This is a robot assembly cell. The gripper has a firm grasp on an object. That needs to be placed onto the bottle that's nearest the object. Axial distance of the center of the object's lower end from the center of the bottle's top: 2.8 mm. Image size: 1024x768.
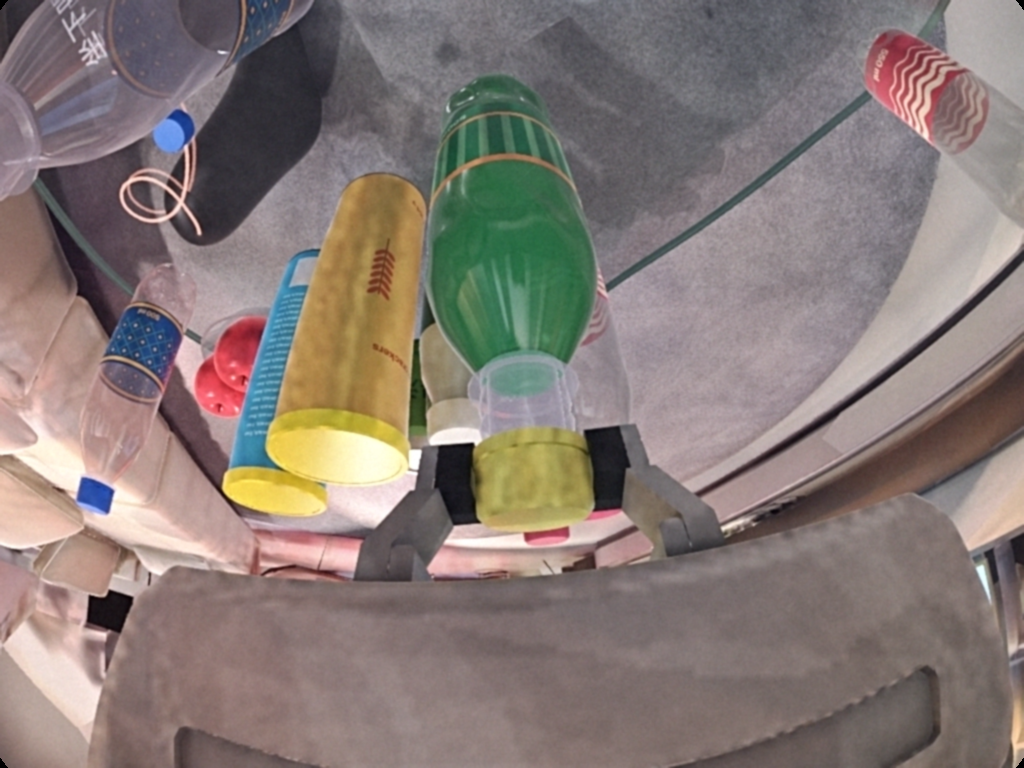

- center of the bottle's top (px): (529, 444)
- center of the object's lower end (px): (530, 451)
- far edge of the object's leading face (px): (532, 470)
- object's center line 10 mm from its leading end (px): (533, 486)
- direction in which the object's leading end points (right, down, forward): [-0.07, -0.85, 0.52]
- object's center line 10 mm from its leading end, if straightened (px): (533, 486)
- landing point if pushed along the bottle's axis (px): (529, 442)
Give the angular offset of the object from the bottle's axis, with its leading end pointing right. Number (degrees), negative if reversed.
0
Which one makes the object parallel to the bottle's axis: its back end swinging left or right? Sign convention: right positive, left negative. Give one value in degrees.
0
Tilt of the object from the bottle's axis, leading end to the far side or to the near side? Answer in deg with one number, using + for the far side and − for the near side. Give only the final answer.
-1
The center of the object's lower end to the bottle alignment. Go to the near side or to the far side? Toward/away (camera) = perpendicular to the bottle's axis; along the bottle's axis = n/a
far side
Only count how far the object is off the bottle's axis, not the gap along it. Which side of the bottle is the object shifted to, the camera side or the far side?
The camera side, 1.5 mm.
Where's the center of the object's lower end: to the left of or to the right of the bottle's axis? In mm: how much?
0.2 mm right
